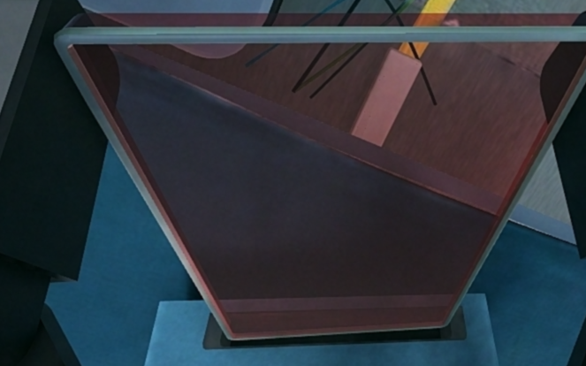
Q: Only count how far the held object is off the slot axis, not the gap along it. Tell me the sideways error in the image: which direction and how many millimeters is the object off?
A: Right, 0.7 mm
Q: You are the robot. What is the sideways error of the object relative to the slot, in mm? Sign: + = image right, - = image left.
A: +0.7 mm
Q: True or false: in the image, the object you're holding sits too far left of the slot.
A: False
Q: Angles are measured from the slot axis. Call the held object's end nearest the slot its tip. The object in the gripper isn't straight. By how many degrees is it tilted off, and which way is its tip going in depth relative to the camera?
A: 4°, tip toward the camera
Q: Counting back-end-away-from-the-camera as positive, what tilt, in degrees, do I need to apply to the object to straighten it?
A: -4 degrees
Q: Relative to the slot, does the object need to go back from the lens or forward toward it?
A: Back from the lens, 0.7 mm.
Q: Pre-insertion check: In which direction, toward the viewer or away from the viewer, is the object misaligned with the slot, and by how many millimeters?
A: Toward the viewer, 0.7 mm
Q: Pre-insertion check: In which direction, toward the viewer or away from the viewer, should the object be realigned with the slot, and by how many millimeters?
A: Away from the viewer, 0.7 mm
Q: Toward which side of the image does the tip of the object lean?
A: Right
